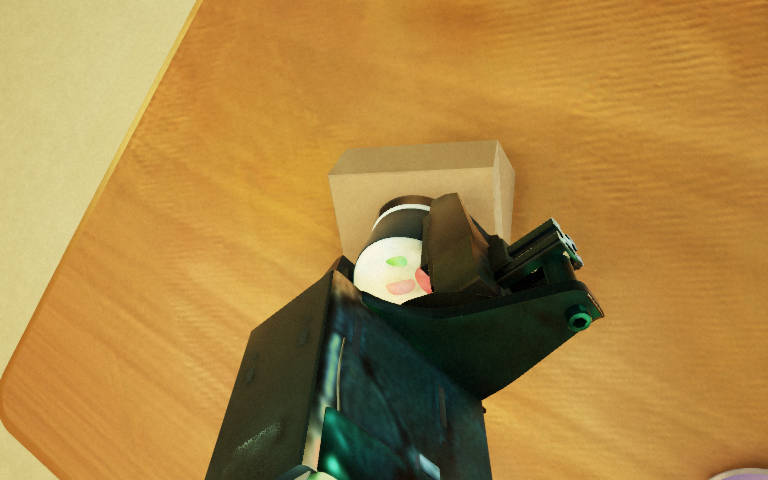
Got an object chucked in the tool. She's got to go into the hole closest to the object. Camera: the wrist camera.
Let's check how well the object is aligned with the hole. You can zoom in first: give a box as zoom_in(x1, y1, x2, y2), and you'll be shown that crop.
zoom_in(340, 140, 550, 350)
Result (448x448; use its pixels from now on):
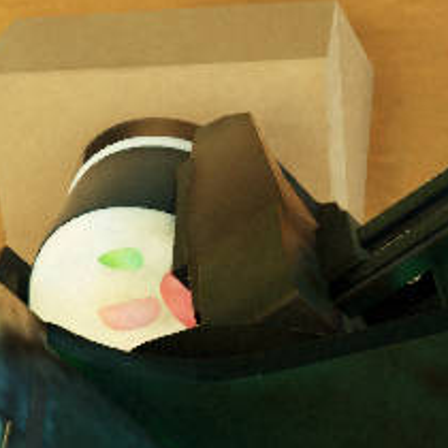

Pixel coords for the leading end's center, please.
(169, 230)

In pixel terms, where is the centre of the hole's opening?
(174, 215)

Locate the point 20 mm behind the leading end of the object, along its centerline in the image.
(152, 290)

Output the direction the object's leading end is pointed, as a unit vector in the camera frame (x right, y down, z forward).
[0.17, -0.42, 0.89]

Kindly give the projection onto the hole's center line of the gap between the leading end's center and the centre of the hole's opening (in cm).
0.43

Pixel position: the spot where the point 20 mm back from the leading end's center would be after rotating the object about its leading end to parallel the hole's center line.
(146, 300)

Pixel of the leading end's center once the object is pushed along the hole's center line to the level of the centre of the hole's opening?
(174, 217)

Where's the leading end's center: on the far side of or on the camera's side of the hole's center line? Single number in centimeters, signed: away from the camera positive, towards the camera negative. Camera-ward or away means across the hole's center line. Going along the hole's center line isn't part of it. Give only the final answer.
0.02

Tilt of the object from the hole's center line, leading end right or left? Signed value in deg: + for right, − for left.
-1

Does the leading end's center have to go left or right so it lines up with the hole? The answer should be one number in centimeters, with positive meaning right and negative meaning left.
0.01

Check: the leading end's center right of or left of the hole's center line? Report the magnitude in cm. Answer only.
0.01 cm left

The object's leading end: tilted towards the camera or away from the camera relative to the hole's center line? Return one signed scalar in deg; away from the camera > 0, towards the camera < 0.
5

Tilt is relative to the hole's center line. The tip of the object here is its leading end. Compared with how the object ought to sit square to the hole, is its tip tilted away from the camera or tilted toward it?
Away from the camera
